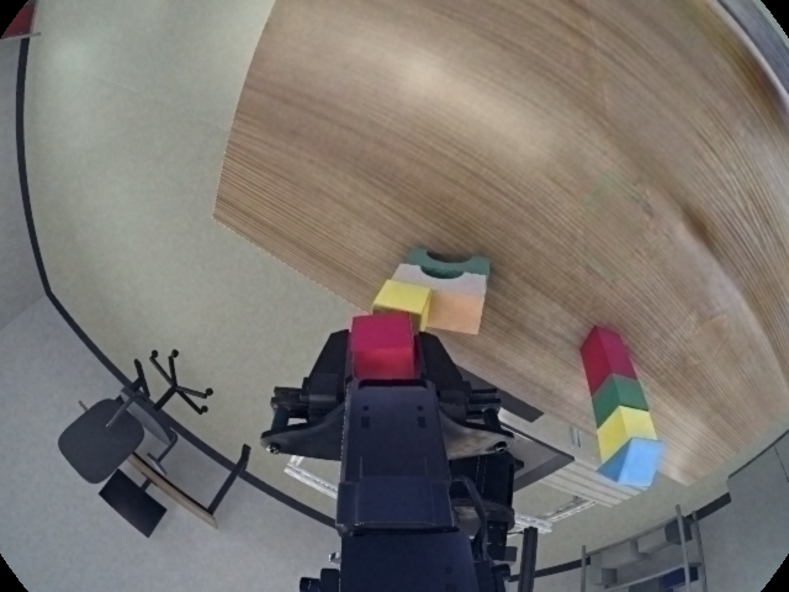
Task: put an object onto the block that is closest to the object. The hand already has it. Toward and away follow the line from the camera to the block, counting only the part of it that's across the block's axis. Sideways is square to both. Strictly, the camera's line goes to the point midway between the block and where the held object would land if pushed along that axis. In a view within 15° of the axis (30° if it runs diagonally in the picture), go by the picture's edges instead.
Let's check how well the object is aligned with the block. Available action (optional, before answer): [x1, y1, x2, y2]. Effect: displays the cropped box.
[320, 260, 450, 390]
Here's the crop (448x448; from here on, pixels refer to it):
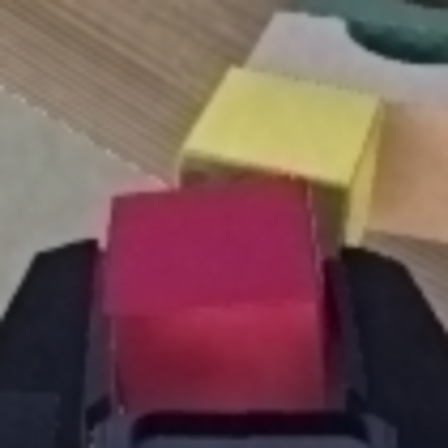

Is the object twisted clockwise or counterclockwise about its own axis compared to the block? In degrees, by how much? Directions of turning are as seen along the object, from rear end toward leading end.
10° counterclockwise

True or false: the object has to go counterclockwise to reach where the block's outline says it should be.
False.

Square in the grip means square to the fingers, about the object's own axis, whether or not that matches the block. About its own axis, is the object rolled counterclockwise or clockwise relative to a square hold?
Counterclockwise

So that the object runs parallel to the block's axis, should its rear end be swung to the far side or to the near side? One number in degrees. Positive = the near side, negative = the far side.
-7

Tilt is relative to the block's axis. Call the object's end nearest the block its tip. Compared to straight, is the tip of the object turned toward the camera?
No

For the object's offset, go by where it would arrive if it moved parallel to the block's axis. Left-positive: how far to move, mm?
-4.6 mm

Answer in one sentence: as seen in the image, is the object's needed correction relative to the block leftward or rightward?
Its needed correction is rightward.

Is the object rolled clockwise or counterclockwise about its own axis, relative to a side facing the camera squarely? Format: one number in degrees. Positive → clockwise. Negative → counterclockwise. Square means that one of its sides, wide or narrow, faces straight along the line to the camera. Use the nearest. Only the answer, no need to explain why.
-6

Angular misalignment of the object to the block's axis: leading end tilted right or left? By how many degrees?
16° left

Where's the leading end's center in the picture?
(219, 255)

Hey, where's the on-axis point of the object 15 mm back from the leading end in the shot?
(220, 315)

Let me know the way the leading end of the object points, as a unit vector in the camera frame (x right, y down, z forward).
[-0.04, -0.51, 0.86]

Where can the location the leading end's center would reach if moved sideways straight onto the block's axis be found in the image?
(245, 265)

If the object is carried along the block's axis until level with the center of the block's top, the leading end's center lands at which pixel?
(231, 231)

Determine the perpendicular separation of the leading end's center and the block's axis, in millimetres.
4.6
